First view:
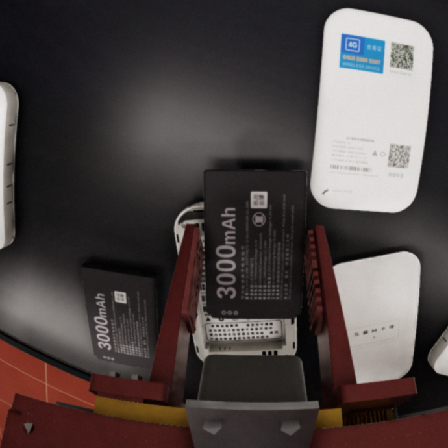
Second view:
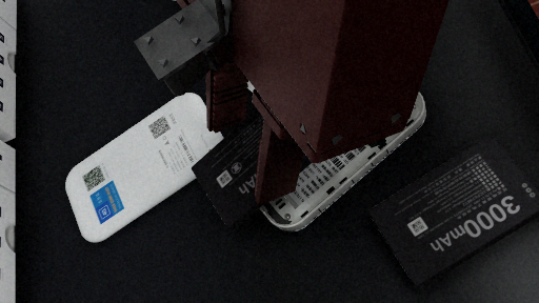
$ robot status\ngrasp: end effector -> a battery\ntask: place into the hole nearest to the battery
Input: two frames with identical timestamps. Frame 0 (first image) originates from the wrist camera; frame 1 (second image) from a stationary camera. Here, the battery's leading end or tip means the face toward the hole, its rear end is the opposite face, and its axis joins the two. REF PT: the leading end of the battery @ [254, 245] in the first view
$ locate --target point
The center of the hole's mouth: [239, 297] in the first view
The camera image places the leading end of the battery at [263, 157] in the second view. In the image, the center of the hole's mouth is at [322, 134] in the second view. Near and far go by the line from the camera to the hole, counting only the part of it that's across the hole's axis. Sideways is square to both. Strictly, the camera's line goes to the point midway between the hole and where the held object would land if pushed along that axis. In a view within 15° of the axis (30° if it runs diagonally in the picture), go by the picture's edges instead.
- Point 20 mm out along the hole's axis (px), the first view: [238, 318]
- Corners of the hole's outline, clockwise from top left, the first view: [184, 234], [282, 229], [286, 348], [204, 352]
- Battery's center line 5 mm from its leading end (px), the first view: [254, 248]
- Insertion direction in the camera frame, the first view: [0.01, -0.25, 0.97]
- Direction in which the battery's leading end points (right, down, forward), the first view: [0.00, -0.12, 0.99]
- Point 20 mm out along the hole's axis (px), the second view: [311, 117]
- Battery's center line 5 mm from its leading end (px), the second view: [259, 153]
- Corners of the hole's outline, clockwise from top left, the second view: [245, 152], [347, 64], [404, 115], [295, 210]
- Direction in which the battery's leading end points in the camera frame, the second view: [0.46, 0.36, 0.81]
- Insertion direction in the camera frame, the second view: [0.36, 0.43, 0.83]
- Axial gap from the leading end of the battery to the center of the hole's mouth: 6 mm
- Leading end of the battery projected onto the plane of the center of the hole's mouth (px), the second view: [267, 161]
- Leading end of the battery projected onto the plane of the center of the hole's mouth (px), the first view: [254, 241]

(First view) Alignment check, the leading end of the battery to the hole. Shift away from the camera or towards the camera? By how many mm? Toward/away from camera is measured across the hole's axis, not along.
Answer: 34 mm away

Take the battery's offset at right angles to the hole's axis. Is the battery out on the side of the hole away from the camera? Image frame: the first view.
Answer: No

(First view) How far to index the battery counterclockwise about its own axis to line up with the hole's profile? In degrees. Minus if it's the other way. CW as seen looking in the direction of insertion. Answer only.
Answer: +5

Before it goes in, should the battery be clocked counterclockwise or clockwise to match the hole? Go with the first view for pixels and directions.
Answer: counterclockwise

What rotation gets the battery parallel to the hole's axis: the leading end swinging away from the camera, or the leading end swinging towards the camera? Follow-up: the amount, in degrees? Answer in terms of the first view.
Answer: 7° towards

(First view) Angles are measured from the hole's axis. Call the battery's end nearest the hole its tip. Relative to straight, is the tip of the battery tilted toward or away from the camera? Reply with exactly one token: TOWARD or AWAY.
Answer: AWAY

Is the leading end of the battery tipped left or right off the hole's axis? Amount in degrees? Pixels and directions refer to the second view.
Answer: 7° right

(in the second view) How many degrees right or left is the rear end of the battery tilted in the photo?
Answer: 7° left.
